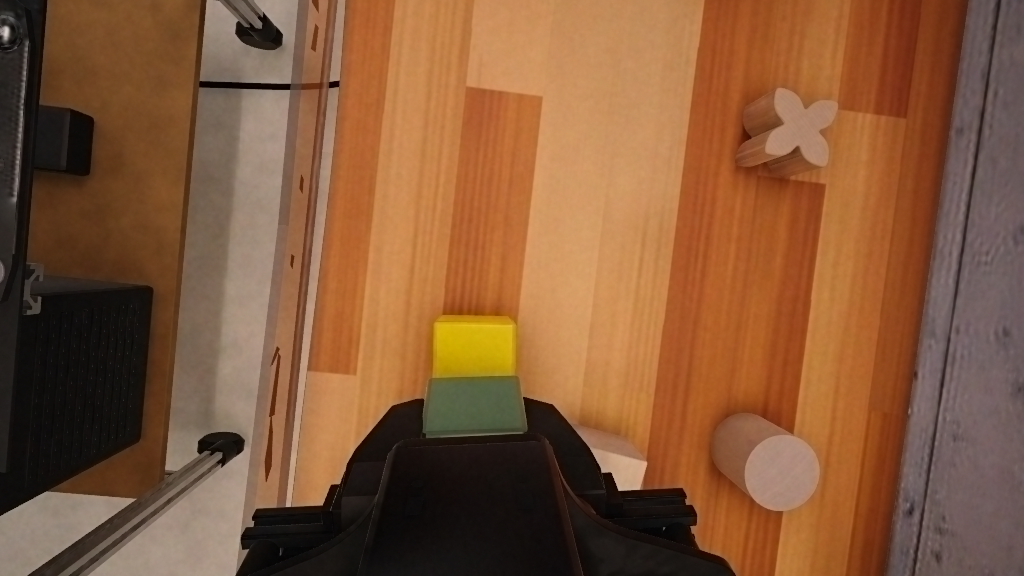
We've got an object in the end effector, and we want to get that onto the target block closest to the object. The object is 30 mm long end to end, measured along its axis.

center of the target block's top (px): (474, 362)
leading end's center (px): (474, 413)
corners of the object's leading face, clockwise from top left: (427, 375), (519, 373), (518, 448), (431, 451)
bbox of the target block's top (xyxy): [431, 321, 516, 403]
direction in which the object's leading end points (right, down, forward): [-0.07, -0.38, 0.92]
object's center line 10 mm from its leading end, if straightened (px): (474, 422)
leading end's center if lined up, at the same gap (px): (473, 373)
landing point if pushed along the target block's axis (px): (474, 399)
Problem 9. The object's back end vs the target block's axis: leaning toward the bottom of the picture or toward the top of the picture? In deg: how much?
19.8 deg down
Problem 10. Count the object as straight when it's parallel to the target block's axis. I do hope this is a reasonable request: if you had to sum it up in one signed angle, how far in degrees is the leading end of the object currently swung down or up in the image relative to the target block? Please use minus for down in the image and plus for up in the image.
+19.8°
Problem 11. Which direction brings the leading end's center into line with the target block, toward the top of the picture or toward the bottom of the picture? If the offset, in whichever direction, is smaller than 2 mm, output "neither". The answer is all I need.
up
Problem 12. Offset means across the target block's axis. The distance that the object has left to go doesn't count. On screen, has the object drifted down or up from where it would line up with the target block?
Down
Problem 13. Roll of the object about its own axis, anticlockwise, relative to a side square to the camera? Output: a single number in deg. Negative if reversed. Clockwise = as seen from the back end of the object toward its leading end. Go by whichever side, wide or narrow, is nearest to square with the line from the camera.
+0.6
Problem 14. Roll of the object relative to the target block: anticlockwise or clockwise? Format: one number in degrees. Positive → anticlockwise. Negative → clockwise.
+2.2
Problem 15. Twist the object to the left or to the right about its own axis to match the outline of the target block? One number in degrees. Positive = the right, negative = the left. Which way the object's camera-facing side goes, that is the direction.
+2.2
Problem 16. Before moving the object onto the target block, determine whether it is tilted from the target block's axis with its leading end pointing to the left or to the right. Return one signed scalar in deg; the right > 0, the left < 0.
-0.5
